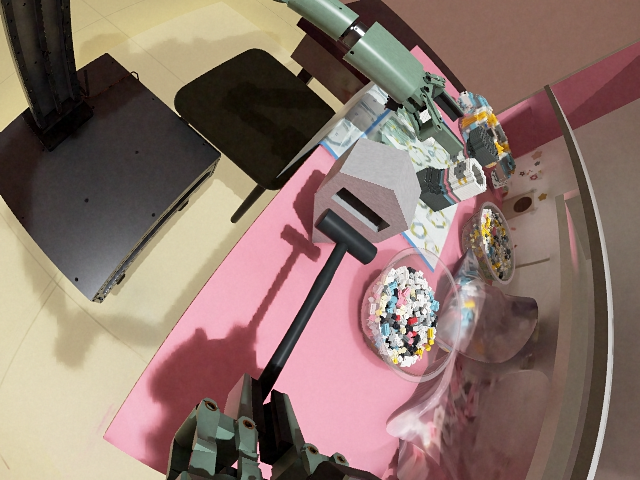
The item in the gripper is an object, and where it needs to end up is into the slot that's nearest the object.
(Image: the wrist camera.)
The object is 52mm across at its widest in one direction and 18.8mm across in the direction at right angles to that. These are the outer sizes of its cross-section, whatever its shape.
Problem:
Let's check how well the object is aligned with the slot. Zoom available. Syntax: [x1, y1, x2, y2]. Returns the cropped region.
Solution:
[170, 80, 560, 470]
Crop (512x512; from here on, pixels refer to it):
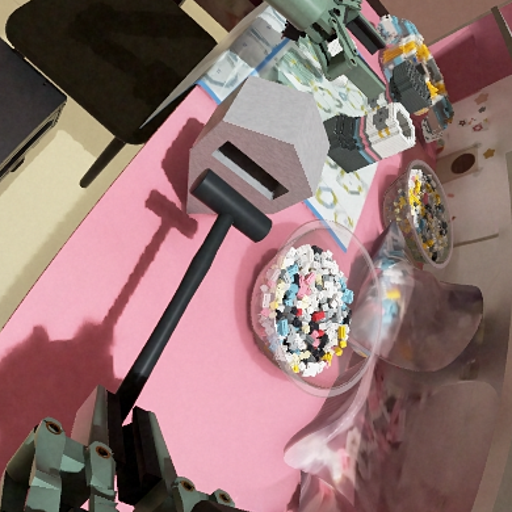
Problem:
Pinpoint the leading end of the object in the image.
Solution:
(238, 194)
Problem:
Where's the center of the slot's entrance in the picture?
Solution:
(250, 172)
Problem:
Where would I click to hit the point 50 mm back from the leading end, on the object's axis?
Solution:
(200, 263)
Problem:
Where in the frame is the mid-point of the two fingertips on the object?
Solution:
(116, 417)
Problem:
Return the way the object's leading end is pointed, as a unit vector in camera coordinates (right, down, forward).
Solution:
[0.46, -0.78, 0.42]
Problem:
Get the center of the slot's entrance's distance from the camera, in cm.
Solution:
26.4 cm
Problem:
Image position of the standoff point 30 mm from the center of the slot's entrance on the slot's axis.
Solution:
(234, 205)
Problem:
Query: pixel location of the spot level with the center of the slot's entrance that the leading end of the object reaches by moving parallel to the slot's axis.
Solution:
(256, 157)
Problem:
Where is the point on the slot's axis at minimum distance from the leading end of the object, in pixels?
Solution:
(233, 208)
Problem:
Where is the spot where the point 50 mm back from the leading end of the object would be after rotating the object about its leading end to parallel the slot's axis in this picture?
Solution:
(205, 263)
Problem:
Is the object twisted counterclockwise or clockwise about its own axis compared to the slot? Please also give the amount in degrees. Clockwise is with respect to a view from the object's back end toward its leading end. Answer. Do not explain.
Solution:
clockwise, 1.3°
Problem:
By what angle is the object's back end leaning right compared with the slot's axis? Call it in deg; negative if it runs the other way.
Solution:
-2.4
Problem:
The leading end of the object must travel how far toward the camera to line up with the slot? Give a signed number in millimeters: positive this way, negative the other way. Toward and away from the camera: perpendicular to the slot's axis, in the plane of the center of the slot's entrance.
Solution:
-16.6
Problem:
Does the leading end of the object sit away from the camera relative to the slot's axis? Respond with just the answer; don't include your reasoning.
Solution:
no
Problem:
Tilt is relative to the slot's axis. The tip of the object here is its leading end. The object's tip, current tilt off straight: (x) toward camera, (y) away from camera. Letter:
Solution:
x
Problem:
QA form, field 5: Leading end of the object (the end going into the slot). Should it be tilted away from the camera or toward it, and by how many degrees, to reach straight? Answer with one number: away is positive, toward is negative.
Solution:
3.7°
